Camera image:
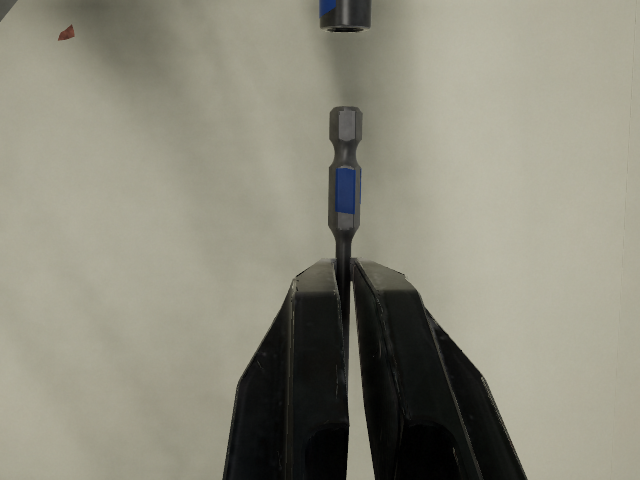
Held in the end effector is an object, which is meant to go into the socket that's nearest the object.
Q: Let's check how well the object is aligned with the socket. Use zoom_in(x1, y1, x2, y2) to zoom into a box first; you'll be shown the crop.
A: zoom_in(250, 0, 510, 260)
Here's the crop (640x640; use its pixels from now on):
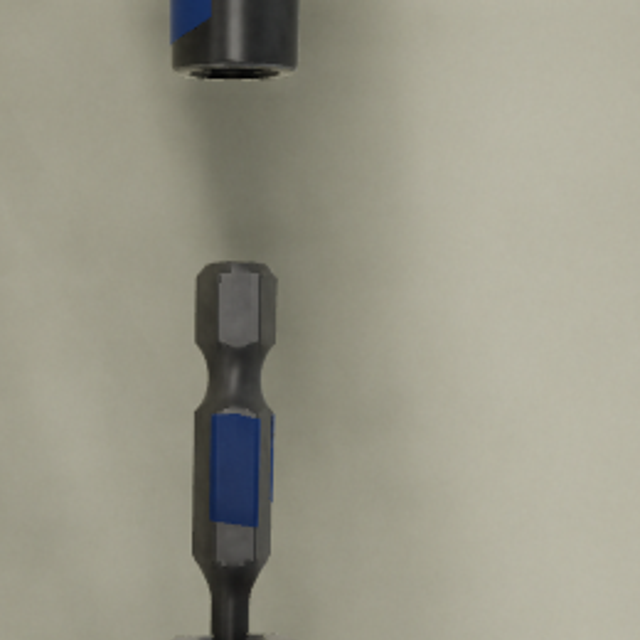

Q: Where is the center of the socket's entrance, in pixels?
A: [234, 74]

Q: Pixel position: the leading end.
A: [236, 264]

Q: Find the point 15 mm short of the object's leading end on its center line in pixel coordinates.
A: [233, 438]

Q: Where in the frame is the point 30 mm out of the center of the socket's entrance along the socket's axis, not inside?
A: [229, 442]

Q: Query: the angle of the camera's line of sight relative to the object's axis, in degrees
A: 84°

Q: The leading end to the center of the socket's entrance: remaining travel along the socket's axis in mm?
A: 14.9 mm

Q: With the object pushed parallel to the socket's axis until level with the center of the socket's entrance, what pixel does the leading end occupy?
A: [239, 77]

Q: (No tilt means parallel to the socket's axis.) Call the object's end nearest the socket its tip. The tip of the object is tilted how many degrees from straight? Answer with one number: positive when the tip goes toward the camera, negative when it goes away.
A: -9°

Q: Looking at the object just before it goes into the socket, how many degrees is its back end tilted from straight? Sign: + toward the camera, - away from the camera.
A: +9°

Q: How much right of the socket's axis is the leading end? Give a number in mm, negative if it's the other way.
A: 0.4

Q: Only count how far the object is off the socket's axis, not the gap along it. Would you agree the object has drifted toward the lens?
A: No

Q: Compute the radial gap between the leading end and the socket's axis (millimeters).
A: 2.8 mm
